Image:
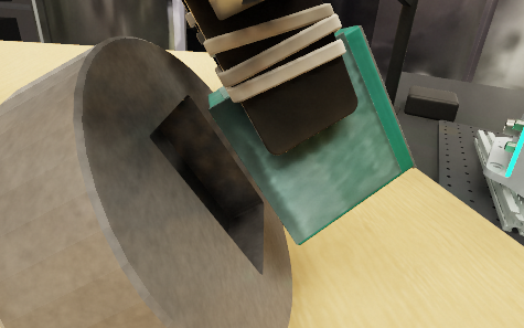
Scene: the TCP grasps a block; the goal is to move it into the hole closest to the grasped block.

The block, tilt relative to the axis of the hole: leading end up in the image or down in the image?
Down
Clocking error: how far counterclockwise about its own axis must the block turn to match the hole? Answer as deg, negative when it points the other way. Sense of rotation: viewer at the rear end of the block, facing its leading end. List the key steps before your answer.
Across its leading end, its midline runs from [206, 100] to [284, 221]
Matched to the hole, that would run from [206, 101] to [283, 220]
So it's rolled about 2° clockwise
So: 2
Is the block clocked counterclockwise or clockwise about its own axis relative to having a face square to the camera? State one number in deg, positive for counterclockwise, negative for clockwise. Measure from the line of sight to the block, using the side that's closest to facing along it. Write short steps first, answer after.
Across its leading end, its midline runs from [206, 100] to [284, 221]
Square to the camera, that would run from [208, 101] to [289, 231]
So it's rolled about 21° counterclockwise
So: 21
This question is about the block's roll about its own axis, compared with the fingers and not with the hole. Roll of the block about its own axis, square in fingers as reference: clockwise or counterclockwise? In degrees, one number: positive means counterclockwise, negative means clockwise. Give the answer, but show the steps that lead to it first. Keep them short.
Across its leading end, its midline runs from [206, 100] to [284, 221]
Square in the fingers, that would run from [206, 101] to [284, 220]
So it's rolled about 1° clockwise
So: -1
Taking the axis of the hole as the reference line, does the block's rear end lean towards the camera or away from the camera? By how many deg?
Away, 14°
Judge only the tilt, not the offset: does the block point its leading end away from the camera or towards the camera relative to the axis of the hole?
Towards
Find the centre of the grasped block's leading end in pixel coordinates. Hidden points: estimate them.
[249, 166]
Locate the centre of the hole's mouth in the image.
[223, 179]
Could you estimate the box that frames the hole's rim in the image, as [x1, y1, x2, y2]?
[148, 93, 264, 277]
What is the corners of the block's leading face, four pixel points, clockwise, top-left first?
[205, 94], [273, 201], [299, 249], [207, 109]
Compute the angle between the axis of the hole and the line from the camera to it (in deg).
68°
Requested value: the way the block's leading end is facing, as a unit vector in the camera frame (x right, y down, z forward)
[-0.84, 0.52, -0.17]
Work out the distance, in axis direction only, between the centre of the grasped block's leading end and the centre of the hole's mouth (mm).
7.7 mm
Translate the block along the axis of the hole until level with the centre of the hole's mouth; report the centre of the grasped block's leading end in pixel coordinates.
[223, 179]
